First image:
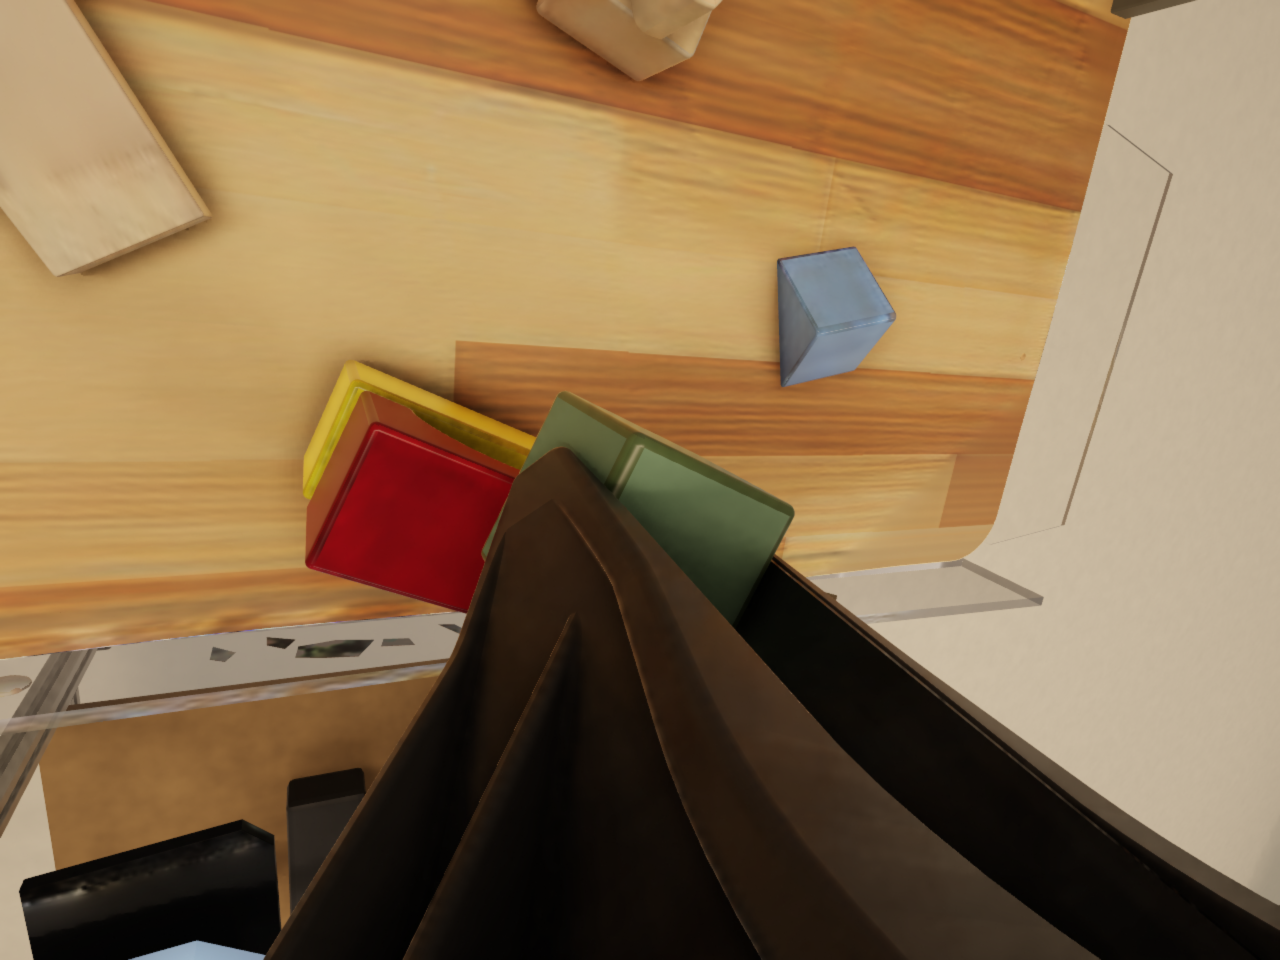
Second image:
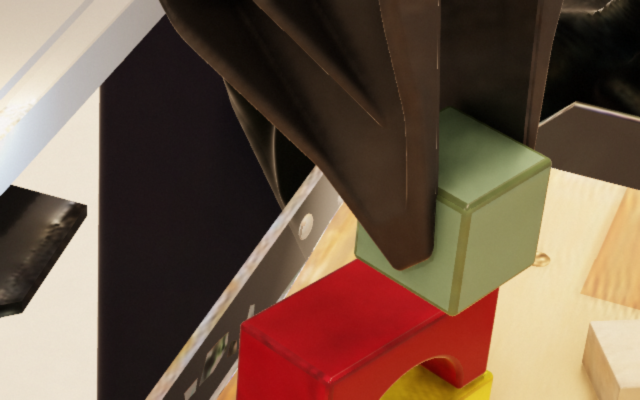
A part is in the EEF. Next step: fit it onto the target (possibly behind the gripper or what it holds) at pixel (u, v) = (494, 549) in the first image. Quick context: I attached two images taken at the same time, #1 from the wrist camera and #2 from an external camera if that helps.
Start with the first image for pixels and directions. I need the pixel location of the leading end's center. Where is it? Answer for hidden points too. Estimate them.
[593, 501]

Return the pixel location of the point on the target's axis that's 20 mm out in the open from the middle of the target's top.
[520, 595]

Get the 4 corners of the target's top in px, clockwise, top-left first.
[373, 420], [650, 533], [588, 651], [302, 569]

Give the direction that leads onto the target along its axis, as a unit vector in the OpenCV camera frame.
[-0.41, -0.30, 0.86]

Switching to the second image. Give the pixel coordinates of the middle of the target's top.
[374, 298]

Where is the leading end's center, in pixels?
[443, 262]

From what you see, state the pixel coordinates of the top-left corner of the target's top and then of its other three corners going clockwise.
[237, 321], [412, 224], [503, 277], [330, 383]

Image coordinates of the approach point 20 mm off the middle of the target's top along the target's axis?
[382, 229]

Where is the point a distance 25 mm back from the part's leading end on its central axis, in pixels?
[457, 168]

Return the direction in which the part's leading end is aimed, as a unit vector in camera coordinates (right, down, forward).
[-0.07, 0.82, 0.57]

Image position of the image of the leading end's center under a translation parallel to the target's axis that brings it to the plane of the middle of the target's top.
[432, 344]

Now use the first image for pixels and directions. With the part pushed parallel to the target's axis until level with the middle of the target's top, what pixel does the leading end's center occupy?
[551, 462]

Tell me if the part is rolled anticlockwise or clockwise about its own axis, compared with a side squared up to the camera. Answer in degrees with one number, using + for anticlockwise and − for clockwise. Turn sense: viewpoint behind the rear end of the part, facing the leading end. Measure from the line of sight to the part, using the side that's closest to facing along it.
16.9

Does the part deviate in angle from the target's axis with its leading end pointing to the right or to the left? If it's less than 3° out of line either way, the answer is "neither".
neither

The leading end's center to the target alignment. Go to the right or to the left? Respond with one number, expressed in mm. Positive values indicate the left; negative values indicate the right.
12.5

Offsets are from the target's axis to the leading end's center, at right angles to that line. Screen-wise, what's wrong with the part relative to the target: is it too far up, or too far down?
It's too far up on the screen.

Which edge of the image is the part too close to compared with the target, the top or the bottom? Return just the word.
top
